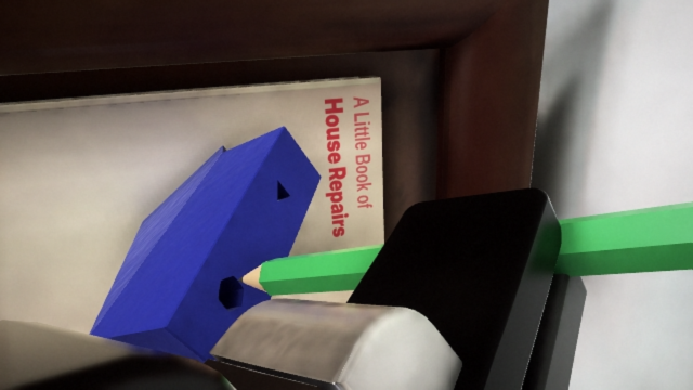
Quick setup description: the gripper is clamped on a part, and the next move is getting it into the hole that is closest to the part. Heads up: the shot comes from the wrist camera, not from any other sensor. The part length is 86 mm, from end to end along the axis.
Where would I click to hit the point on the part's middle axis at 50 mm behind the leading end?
(441, 259)
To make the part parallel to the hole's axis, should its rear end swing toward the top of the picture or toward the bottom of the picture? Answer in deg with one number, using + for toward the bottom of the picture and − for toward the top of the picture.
-5
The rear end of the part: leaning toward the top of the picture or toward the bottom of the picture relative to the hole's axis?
Down
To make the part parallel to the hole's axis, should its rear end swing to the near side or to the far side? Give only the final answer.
Far side
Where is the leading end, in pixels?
(238, 280)
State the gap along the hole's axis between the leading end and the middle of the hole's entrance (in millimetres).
10.0 mm
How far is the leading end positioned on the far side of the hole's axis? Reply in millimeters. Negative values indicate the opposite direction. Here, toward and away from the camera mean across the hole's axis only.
-6.9
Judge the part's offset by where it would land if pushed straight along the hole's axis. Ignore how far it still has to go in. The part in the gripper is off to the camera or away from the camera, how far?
To the camera, 6.9 mm.
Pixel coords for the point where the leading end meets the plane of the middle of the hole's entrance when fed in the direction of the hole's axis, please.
(207, 287)
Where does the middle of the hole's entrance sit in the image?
(231, 293)
